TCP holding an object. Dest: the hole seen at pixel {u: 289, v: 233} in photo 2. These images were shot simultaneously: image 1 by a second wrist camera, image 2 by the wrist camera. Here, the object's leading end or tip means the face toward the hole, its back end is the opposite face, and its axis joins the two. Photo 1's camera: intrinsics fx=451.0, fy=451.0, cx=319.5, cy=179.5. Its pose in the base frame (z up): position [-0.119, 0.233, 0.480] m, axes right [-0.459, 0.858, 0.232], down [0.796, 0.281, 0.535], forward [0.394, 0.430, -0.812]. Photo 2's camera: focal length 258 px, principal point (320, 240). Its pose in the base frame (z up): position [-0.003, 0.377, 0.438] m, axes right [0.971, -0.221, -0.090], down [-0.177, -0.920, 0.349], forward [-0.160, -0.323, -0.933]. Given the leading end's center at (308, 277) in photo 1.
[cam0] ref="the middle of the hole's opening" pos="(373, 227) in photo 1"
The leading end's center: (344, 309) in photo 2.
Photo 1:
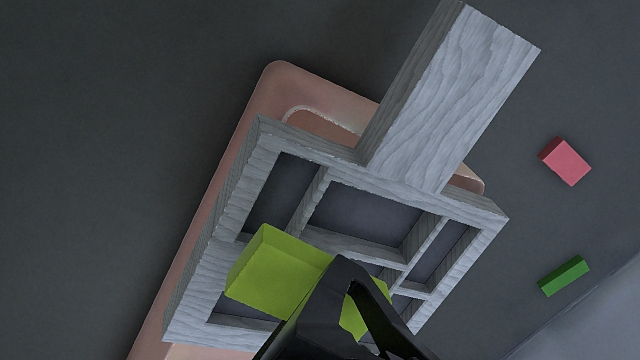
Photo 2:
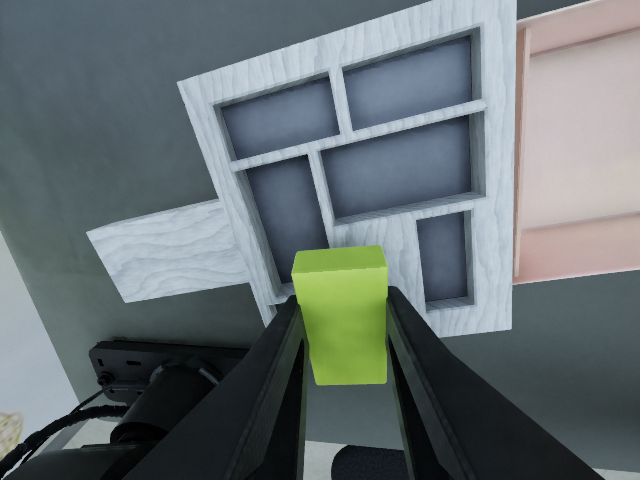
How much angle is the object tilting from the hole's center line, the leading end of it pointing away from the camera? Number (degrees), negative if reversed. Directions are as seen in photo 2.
-9
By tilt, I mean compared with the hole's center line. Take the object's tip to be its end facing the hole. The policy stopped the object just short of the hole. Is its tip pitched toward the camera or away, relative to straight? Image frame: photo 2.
Its tip is pitched toward the camera.
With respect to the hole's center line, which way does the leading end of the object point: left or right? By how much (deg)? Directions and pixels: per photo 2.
Left, 5°
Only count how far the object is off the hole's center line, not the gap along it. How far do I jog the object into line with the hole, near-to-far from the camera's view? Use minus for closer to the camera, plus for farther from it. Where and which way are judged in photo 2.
-17.9 mm
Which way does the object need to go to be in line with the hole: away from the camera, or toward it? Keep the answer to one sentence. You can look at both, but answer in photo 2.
It needs to go toward the camera.
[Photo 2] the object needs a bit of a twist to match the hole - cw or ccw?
ccw
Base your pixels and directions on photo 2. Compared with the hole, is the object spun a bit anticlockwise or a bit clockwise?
clockwise
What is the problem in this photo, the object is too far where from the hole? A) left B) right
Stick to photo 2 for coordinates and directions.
B
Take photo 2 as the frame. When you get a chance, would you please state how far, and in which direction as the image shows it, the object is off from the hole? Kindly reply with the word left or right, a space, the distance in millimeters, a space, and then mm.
right 29.3 mm
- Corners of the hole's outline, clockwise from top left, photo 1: (332, 179), (445, 217), (407, 267), (297, 239)
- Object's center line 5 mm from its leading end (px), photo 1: (309, 286)
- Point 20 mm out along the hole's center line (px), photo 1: (389, 258)
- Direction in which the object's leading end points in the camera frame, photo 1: [-0.07, -0.48, 0.87]
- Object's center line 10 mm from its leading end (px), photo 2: (345, 330)
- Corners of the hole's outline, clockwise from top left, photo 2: (232, 171), (308, 152), (339, 288), (273, 298)
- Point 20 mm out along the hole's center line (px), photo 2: (278, 251)
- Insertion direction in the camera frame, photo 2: [0.09, -0.35, 0.93]
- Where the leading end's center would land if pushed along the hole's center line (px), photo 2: (344, 283)
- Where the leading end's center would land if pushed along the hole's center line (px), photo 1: (298, 245)
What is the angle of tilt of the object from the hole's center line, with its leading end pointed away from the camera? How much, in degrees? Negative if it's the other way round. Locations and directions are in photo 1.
7
